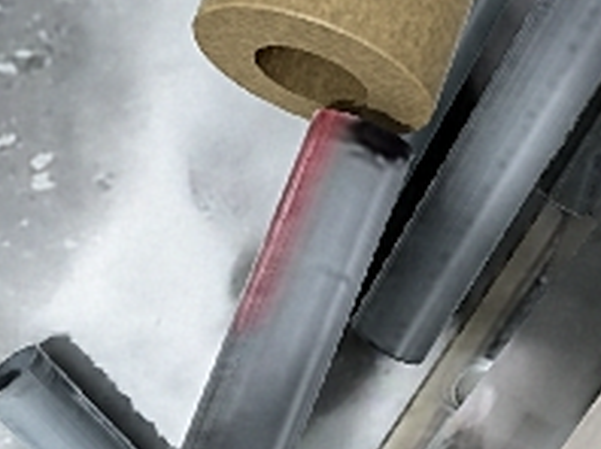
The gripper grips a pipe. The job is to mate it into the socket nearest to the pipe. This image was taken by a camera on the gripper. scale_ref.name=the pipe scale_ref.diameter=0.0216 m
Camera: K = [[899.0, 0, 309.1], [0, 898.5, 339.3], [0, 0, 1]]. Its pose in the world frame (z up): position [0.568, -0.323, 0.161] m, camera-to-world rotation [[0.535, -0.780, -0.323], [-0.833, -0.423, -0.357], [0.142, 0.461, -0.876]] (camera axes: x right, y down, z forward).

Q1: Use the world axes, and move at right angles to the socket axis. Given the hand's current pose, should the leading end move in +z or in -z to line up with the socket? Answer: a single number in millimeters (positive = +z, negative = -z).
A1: 4.7

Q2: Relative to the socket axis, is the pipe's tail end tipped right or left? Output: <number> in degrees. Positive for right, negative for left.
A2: -2

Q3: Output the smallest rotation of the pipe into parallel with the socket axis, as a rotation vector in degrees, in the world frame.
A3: [0, 6, 0]

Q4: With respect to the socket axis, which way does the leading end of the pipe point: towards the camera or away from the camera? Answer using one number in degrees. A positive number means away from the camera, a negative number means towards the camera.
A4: -5

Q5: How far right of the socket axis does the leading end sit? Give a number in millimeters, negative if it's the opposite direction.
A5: 13.4

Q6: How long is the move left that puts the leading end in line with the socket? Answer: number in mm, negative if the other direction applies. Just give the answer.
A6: 13.4

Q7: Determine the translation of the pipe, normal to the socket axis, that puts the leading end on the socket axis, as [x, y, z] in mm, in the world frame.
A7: [1.1, 15.6, 4.7]

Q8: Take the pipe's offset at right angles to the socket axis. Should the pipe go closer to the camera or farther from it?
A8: Closer

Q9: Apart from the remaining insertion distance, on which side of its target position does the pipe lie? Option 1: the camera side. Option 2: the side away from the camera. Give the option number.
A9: 2
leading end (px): (364, 133)
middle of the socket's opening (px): (311, 78)
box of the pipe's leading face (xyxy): [314, 109, 414, 156]
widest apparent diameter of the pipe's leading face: 108 px
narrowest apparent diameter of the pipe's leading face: 26 px
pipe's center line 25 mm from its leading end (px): (317, 249)
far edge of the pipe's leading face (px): (358, 144)
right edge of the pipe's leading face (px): (413, 154)
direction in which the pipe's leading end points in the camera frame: [0.37, -0.93, 0.00]
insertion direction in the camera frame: [0.34, -0.94, 0.10]
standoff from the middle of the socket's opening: 3.4 mm
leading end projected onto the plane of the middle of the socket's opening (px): (369, 118)
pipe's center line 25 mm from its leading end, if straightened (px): (322, 249)
